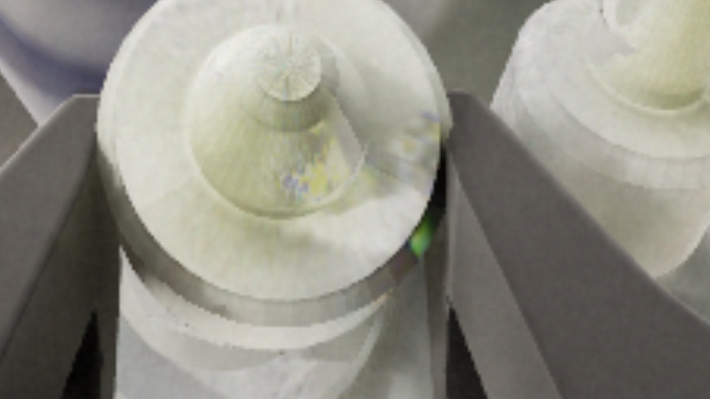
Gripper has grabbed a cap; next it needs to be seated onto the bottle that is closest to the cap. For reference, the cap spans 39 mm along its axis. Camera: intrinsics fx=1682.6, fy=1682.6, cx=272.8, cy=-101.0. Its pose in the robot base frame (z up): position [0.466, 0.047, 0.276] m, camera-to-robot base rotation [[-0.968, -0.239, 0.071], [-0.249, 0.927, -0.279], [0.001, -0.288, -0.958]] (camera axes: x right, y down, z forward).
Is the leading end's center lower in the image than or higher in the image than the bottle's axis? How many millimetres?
1 mm higher
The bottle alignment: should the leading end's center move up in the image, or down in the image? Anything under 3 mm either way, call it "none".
none
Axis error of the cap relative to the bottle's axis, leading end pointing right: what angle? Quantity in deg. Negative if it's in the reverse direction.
-1
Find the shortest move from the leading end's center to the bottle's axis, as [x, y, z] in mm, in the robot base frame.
[4.1, 1.6, 0.0]
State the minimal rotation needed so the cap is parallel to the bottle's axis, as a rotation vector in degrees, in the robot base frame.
[-3, 0, 0]
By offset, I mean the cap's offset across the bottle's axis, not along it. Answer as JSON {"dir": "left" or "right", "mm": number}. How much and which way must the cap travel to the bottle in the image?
{"dir": "left", "mm": 4}
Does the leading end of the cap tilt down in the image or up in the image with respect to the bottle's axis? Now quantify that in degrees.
3 deg down
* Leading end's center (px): (265, 192)
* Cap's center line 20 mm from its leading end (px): (268, 134)
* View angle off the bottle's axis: 6 deg
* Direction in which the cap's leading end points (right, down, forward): [-0.01, 0.34, 0.94]
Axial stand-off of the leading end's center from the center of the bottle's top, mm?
Hard to tell when looking along the axis: about 21 to 37 mm. A look from the side would help.
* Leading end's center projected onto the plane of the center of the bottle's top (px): (266, 226)
